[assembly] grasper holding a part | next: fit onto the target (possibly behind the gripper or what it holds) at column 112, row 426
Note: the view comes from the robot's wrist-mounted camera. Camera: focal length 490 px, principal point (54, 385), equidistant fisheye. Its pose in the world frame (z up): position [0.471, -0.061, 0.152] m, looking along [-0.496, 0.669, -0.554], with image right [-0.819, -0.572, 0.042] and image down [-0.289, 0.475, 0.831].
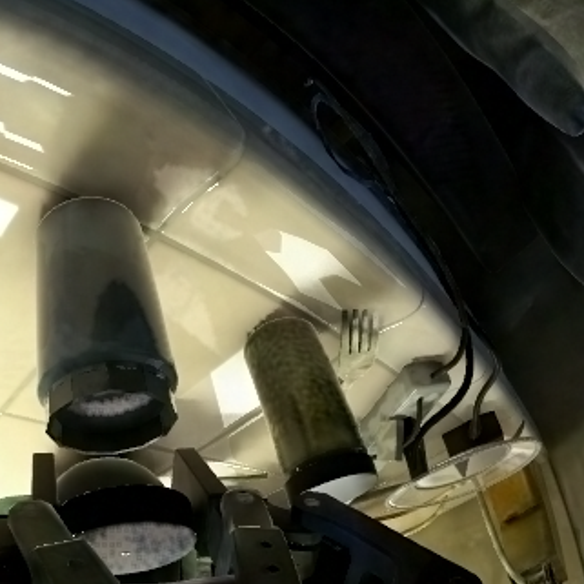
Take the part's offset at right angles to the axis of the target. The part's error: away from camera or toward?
Away from the camera.
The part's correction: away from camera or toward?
Toward the camera.
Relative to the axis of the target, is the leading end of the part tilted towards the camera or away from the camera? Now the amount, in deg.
Away, 6°
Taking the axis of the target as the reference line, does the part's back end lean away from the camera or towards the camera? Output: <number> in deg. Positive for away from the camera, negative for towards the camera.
-6
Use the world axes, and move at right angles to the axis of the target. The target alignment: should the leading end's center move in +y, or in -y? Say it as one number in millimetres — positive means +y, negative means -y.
-17.6
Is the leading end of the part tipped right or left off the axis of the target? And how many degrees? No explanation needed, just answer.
0°
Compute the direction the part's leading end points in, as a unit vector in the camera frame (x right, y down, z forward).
[-0.03, -0.77, 0.64]
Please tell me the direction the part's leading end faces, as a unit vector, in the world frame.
[-0.07, 0.08, -0.99]
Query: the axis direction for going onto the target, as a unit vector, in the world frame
[0.00, 0.00, -1.00]
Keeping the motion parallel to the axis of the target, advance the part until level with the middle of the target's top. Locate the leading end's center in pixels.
(115, 460)
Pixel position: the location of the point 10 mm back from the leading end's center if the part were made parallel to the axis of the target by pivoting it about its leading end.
(124, 547)
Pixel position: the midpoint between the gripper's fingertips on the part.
(113, 476)
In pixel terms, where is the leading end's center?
(121, 517)
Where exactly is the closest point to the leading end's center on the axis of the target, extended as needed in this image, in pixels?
(119, 489)
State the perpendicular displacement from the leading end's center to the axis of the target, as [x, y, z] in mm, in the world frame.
[16.8, -17.6, 0.0]
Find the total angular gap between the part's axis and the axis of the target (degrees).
6°
